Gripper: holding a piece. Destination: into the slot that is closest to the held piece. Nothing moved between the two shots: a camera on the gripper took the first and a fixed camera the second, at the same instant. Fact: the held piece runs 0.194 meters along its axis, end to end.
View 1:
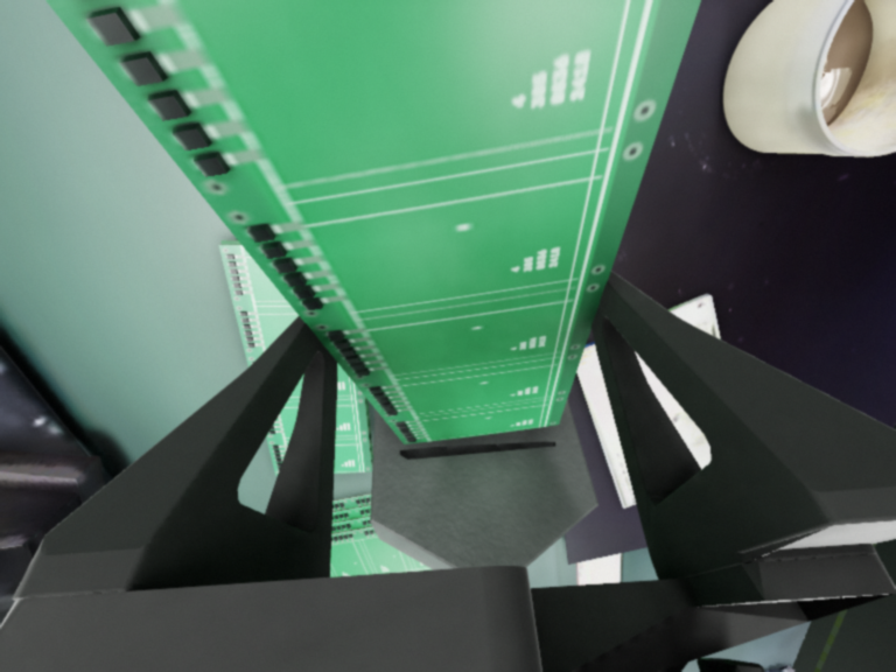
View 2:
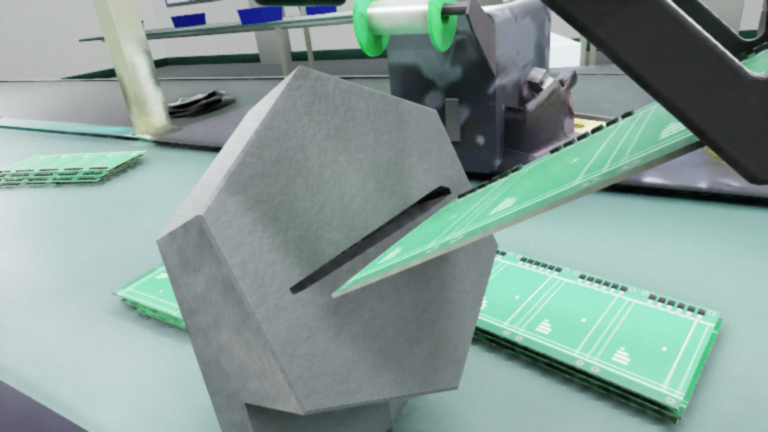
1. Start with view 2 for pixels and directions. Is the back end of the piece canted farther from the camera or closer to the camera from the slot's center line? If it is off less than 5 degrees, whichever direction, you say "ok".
Farther
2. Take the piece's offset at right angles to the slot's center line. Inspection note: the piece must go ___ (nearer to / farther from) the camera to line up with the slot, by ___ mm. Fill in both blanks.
Nearer to, 0.7 mm
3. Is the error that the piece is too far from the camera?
Yes
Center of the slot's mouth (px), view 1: [478, 448]
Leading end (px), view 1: [480, 433]
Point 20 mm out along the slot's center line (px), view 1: [483, 432]
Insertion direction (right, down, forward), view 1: [-0.04, 0.61, 0.79]
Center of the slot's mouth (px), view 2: [383, 233]
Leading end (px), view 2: [405, 238]
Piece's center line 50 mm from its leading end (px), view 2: [536, 178]
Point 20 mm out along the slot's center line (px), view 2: [422, 222]
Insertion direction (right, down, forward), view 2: [-0.62, 0.20, 0.76]
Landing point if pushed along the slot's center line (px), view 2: [387, 243]
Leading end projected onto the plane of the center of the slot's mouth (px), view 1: [478, 441]
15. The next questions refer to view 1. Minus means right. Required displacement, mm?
-1.1 mm
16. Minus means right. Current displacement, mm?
1.1 mm
